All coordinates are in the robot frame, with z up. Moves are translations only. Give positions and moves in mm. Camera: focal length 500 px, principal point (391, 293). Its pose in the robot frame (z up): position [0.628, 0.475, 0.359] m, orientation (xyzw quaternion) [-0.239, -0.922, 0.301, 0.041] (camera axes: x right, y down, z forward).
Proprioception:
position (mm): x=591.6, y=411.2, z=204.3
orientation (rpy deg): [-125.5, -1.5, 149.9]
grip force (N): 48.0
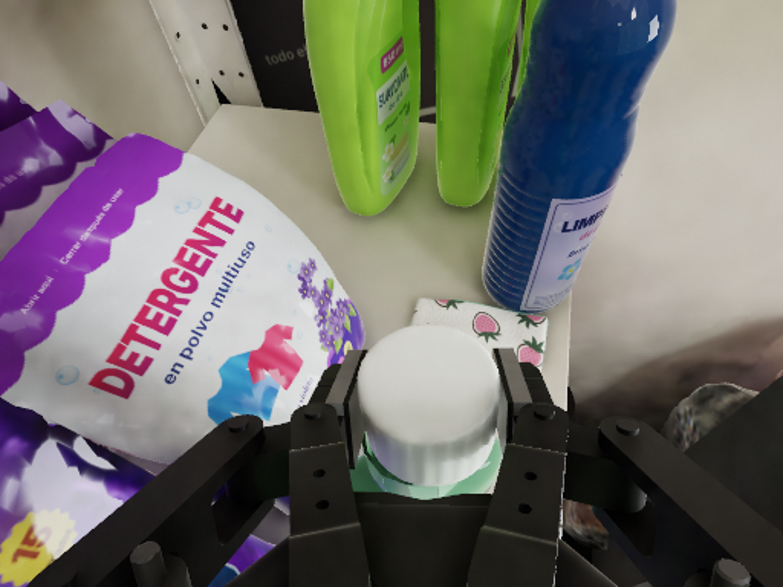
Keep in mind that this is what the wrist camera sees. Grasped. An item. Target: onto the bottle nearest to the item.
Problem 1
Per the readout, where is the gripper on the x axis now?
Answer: 591.6
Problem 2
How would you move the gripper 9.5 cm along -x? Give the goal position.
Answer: x=496.6, y=411.2, z=204.3
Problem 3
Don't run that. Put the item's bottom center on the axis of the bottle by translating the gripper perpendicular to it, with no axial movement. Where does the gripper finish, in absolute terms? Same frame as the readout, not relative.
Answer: x=596.9, y=408.3, z=204.3
